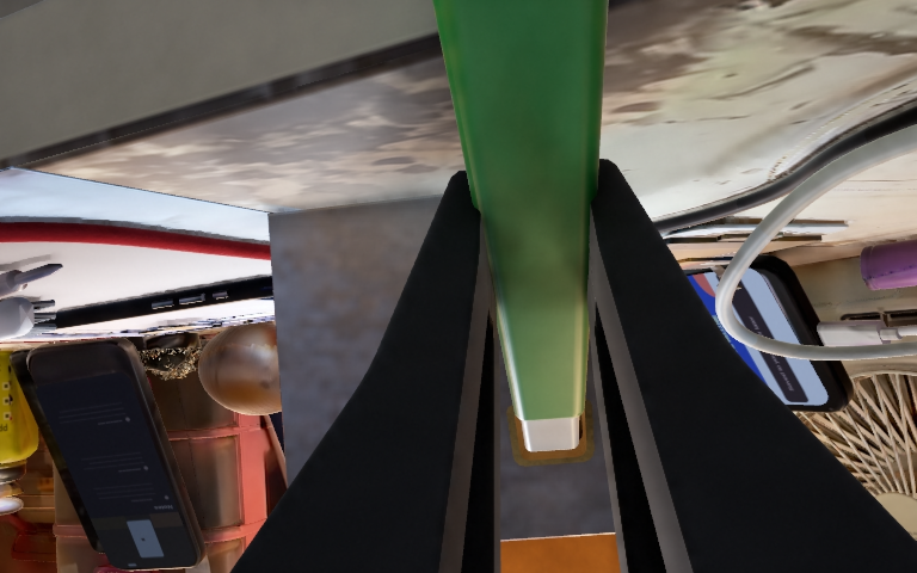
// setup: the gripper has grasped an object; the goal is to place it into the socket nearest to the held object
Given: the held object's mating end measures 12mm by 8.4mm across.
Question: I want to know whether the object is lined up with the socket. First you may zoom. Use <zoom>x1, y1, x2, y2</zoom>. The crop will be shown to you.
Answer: <zoom>420, 233, 760, 573</zoom>
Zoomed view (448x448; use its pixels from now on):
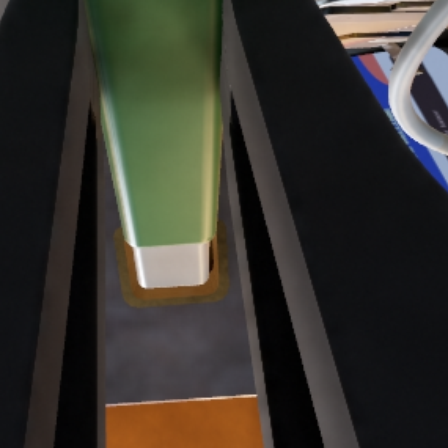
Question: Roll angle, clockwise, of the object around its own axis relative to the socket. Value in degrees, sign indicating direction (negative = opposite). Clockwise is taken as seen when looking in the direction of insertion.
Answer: 1
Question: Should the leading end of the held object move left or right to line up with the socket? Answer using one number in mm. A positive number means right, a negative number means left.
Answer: 0
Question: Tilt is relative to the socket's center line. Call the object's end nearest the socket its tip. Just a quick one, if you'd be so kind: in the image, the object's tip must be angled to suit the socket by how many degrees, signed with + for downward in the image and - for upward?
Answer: -26°
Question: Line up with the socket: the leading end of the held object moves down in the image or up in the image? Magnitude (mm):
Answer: 0 mm
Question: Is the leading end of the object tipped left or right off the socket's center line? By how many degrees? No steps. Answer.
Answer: Right, 1°
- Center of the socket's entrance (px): [172, 263]
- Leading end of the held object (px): [172, 265]
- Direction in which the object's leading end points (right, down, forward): [0.12, 0.50, 0.86]
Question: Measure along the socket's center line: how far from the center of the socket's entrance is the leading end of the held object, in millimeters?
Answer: Unclear from nearly end-on: probably 0 to 9 mm. A side view would help.
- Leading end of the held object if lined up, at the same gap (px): [172, 265]
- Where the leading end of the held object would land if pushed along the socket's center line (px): [172, 263]
